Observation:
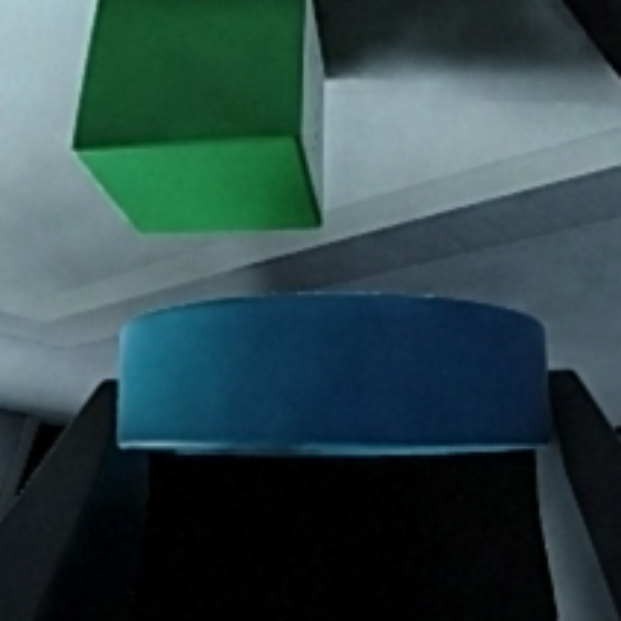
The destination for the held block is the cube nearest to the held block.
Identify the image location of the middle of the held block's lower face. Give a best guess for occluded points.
[333, 335]
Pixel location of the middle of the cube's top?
[206, 194]
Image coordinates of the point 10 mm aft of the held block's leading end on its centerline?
[333, 417]
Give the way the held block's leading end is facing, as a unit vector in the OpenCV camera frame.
[-0.01, -0.97, 0.24]
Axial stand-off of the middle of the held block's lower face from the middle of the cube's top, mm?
16.6 mm
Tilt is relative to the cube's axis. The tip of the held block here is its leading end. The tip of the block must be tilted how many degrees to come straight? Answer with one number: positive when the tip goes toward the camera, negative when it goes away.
-5°
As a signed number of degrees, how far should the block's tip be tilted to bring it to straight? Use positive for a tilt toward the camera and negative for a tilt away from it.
-5°
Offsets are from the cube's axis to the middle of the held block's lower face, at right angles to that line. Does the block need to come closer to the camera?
Yes.
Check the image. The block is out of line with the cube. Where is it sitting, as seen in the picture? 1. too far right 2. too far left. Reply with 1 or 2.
1
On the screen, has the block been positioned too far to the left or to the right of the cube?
It has been positioned too far to the right.
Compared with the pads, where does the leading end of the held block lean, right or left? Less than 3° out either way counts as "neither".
neither
